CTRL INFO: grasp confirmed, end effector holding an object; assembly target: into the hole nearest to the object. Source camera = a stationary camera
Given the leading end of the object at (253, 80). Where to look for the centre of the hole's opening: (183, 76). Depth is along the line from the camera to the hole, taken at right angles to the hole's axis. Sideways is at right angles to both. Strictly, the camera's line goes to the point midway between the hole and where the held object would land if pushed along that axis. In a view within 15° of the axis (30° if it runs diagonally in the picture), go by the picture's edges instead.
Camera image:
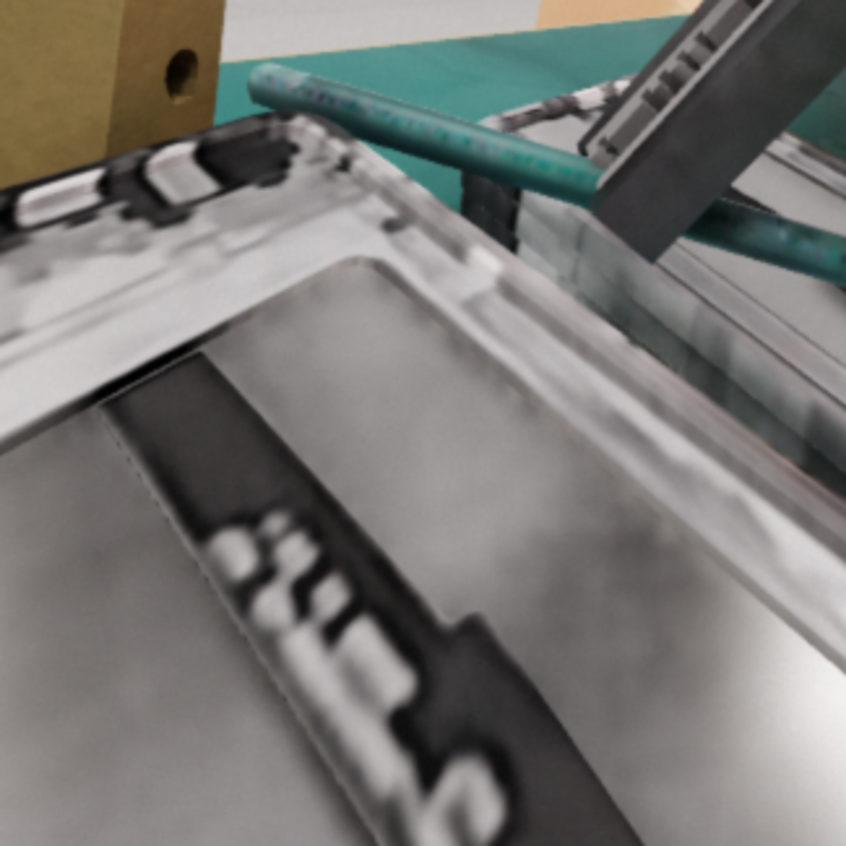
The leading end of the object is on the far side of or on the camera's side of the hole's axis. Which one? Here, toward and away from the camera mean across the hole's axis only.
Far side

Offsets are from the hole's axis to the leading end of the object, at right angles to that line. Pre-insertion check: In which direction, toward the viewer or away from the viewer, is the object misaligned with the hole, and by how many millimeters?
Away from the viewer, 4.8 mm

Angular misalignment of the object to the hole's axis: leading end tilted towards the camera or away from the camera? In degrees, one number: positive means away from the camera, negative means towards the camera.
-11.5

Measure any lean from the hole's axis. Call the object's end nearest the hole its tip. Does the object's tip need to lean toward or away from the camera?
It needs to lean away from the camera.

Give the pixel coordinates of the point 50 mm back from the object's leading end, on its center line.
(539, 168)

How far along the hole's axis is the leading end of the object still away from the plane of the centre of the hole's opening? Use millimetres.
10.2 mm

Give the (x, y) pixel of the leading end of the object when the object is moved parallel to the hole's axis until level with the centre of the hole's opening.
(202, 76)
